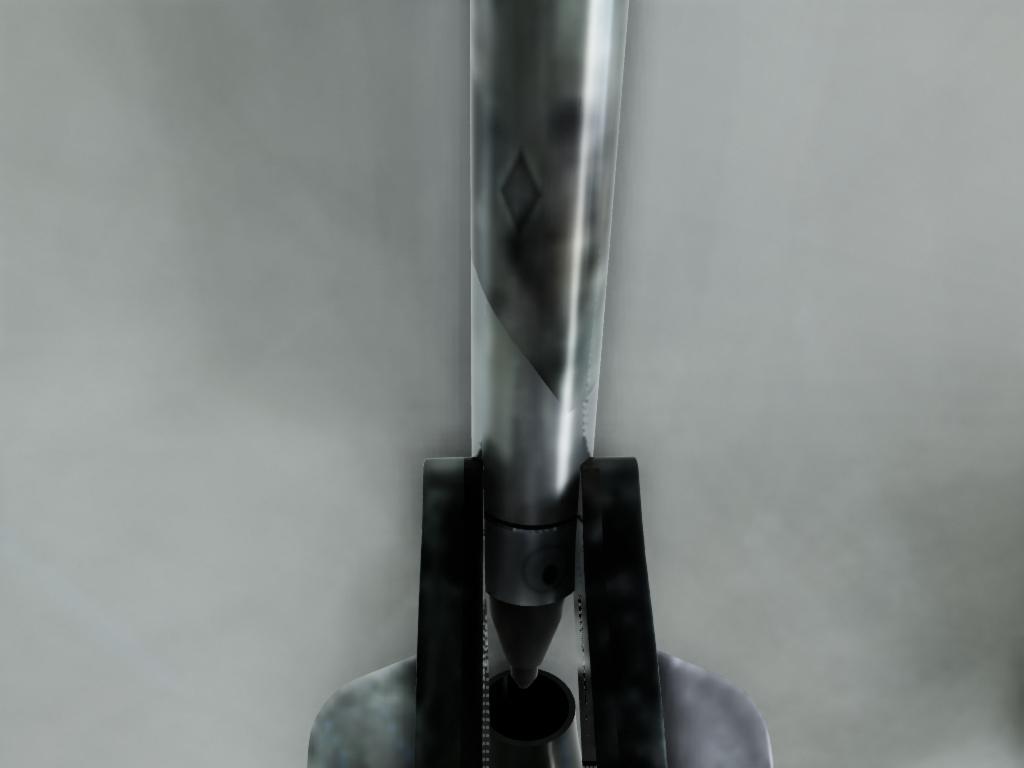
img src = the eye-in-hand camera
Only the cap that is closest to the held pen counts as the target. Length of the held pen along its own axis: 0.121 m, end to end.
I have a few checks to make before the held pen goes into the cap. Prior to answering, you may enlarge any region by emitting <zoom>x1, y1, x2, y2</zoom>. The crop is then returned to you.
<zoom>440, 438, 770, 768</zoom>
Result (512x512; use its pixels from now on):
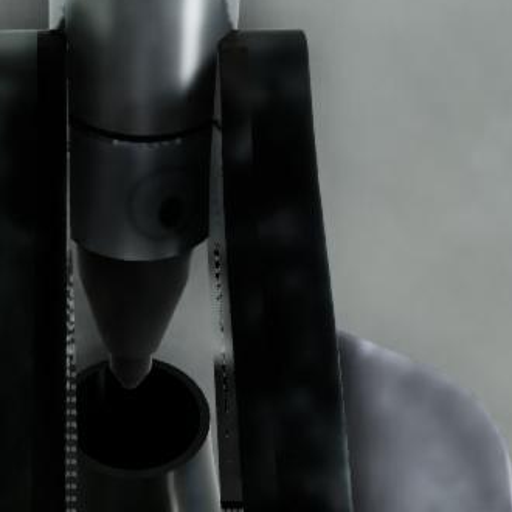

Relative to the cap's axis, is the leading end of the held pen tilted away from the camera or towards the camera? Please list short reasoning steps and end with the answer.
If it were straight, the held pen would be seen about 43° from end-on
It's seen about 41° from end-on
Its tail end leans 43 - 41 = 2° towards the camera, so its leading end points away from the camera
Answer: Away

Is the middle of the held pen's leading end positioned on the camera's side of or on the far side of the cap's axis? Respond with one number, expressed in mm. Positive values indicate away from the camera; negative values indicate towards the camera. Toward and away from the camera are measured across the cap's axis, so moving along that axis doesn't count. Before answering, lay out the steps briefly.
Leading end at [129, 384], cap at [132, 414]
Gap along the axis ≈ 7.0 mm
Pushed straight in, it lands at [129, 434]
Its miss has a component of 20.1 px towards the camera
Scale that way ≈ 7.95 px/mm
Offset = 20.1 / 7.95 = 2.5 mm
Answer: -2.5

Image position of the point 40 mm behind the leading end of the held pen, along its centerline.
[142, 48]

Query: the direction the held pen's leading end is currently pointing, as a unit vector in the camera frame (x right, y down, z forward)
[-0.02, 0.86, 0.50]

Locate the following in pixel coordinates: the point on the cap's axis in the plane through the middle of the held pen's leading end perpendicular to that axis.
[133, 364]

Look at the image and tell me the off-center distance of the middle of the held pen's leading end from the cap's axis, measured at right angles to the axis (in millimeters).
2.6 mm
